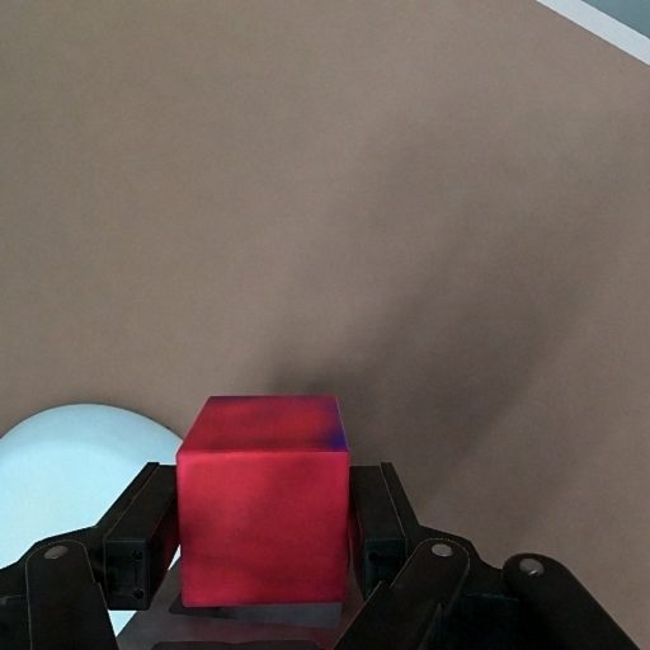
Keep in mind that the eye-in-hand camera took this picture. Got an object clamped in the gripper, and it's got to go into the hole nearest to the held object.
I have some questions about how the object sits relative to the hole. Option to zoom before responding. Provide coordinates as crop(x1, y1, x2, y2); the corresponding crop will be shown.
crop(30, 260, 420, 650)
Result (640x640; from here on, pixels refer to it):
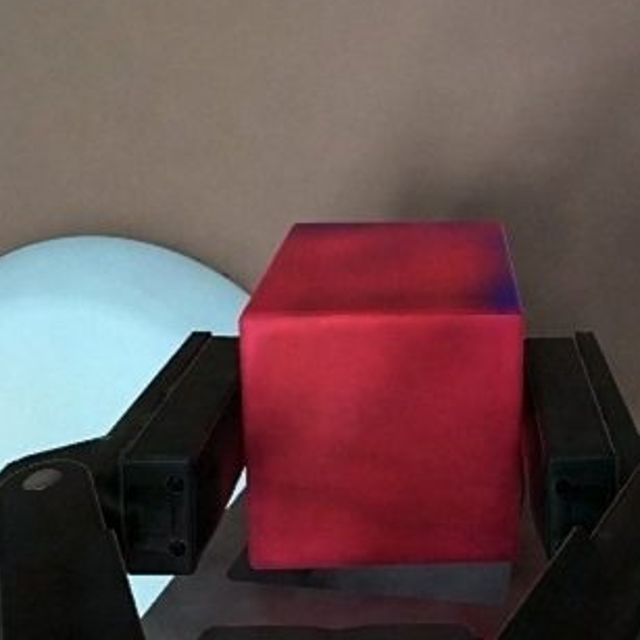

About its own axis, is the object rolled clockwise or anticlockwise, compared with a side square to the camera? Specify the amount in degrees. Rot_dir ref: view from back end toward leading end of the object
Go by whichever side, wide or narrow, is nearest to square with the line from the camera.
Clockwise, 4°

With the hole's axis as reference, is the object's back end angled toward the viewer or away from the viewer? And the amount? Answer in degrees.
Toward, 4°

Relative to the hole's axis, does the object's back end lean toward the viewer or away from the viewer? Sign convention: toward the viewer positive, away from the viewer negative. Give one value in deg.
4

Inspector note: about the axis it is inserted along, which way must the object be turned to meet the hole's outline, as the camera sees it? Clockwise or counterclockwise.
clockwise

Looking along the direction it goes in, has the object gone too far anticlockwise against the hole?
Yes

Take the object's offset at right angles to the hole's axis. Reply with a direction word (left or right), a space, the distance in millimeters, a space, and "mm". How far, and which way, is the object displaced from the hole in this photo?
left 1.0 mm

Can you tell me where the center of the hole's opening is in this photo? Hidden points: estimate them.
(398, 502)

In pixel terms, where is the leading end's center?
(393, 481)

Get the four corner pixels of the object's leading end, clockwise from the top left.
(298, 416), (499, 413), (519, 566), (247, 574)

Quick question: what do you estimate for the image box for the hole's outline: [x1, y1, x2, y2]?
[222, 431, 534, 606]

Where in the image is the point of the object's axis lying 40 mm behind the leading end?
(391, 304)

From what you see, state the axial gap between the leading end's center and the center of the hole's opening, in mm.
4.9 mm

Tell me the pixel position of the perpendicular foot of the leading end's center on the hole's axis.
(397, 481)

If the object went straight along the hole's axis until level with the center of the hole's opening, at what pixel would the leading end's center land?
(394, 503)

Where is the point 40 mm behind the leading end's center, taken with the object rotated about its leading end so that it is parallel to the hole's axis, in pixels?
(386, 298)

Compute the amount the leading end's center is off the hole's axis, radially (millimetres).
1.0 mm
